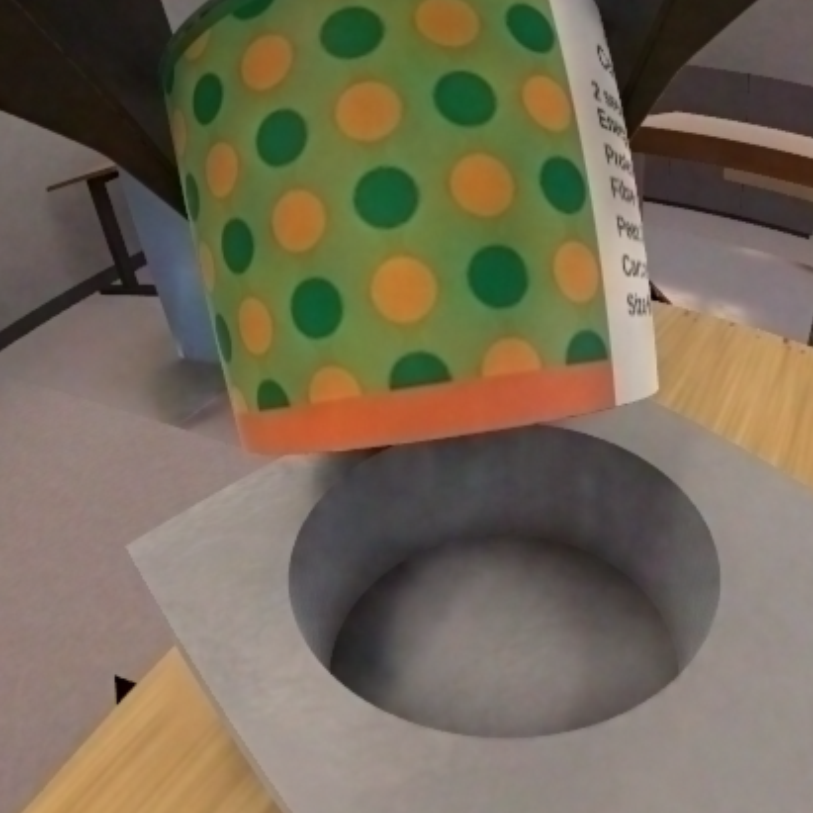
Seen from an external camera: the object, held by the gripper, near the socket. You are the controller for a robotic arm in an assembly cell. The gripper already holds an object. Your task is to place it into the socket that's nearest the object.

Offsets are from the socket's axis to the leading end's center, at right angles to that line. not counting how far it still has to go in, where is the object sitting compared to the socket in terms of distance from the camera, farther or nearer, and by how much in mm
farther, 13.8 mm
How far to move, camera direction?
13.8 mm toward the camera.
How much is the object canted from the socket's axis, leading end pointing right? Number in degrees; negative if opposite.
5
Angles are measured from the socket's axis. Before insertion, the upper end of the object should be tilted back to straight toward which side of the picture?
Right
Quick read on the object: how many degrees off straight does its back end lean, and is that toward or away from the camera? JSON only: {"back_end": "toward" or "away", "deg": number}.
{"back_end": "away", "deg": 25}
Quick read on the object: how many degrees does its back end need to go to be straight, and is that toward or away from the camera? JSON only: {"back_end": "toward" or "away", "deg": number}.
{"back_end": "toward", "deg": 25}
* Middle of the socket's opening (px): x=504, y=542
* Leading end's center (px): x=448, y=405
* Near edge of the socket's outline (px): x=517, y=738
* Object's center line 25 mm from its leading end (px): x=419, y=239
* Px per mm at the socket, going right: 6.9
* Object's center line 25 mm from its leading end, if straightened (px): x=430, y=242
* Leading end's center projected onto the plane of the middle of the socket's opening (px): x=455, y=485
